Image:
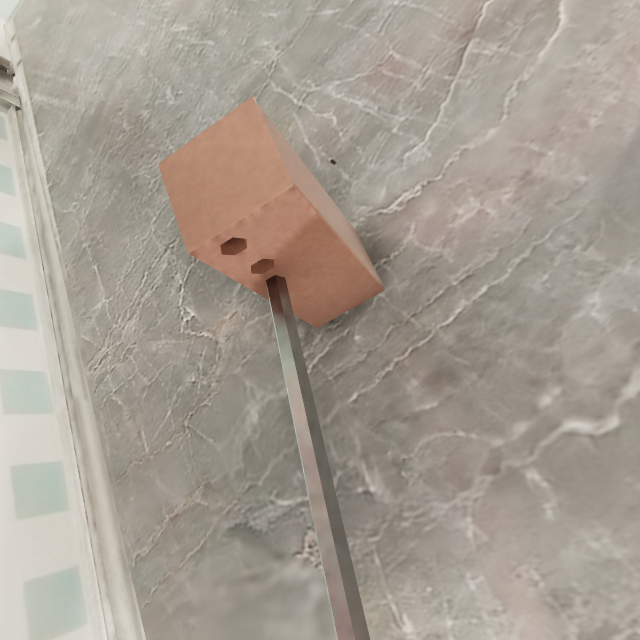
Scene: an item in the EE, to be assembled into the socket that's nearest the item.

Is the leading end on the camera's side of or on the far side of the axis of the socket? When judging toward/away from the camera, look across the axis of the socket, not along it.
far side
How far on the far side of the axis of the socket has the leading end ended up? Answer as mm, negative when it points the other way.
+3.9
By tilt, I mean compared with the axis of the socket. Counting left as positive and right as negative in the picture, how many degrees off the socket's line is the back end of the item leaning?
7.4°
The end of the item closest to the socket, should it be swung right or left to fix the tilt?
It should be swung left.
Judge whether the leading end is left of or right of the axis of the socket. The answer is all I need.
right
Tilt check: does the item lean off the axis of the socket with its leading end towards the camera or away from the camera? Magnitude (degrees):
14.9° away
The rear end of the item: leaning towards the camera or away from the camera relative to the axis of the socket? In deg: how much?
14.9° towards
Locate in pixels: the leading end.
(275, 282)
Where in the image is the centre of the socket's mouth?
(262, 266)
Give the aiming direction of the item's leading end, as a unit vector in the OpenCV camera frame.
[-0.21, -0.76, 0.61]
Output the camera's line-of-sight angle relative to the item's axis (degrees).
46.9
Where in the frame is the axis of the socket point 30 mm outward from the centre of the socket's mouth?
(310, 383)
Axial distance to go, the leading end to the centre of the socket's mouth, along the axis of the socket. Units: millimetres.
3.0 mm
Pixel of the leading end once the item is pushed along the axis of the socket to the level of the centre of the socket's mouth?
(271, 272)
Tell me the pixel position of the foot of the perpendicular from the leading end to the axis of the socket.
(266, 277)
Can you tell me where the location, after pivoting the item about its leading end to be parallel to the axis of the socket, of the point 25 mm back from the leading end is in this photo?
(314, 377)
